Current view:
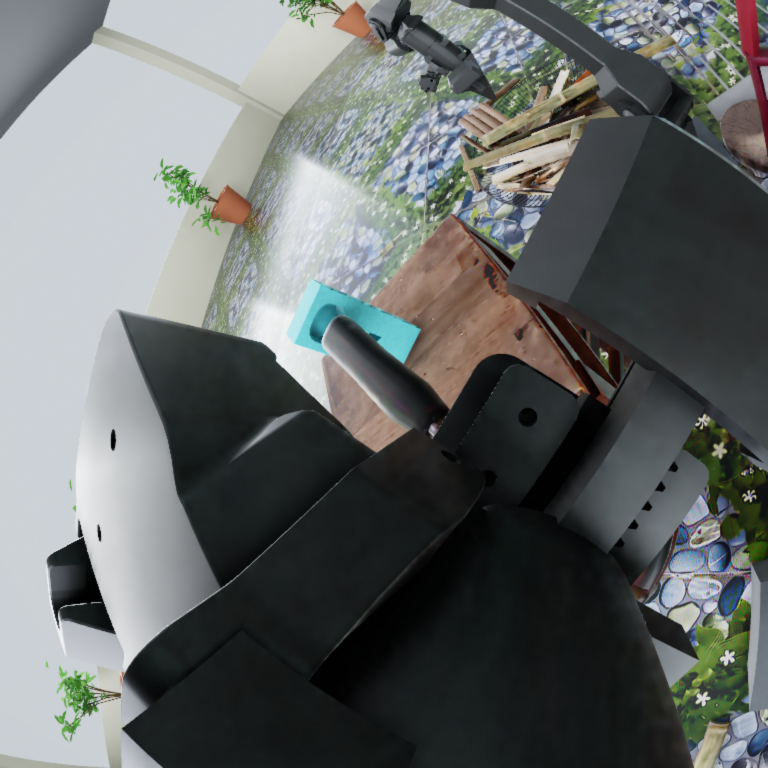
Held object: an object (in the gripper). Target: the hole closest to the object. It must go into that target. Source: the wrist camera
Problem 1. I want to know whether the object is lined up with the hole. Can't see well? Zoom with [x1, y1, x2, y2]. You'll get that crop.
[300, 280, 450, 430]
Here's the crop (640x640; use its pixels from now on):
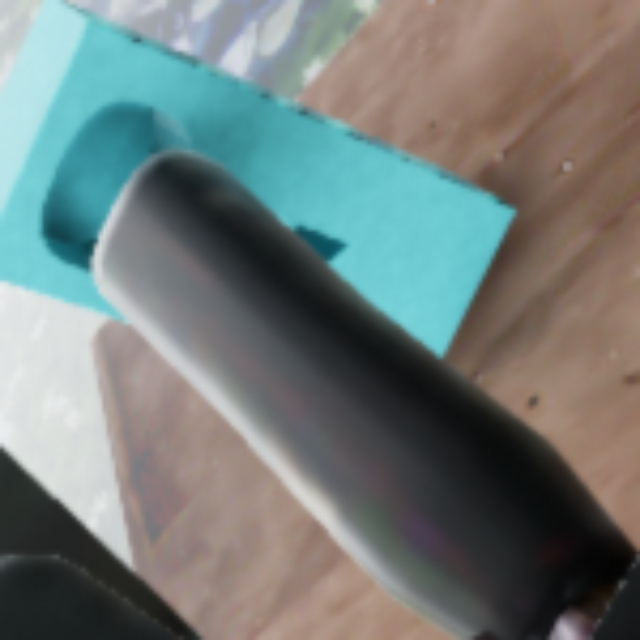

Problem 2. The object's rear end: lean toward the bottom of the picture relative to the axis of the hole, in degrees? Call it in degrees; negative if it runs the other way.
+1

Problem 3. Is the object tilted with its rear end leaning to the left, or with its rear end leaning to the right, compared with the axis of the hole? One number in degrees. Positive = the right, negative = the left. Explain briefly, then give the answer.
Leading end at (161, 228)
50 mm back along its center line: (287, 348)
If it were straight, that would be at (293, 339)
The difference has a component of 6.8 px to the left
At about 6.41 px/mm, that's 6.8 / 6.41 = 1.1 mm
Its rear end leans asin(1.1 / 50) = 1° that way, so its leading end points to the right
Final answer: -1

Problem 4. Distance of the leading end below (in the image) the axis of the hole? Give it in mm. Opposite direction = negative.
+3.0

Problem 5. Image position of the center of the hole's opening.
(116, 189)

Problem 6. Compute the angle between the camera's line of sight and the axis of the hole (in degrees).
28°

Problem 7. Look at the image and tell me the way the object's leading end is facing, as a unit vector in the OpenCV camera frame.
[-0.46, -0.45, 0.77]

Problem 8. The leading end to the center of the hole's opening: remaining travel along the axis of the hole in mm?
14.1 mm

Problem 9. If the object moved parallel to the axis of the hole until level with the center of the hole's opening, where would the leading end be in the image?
(131, 202)
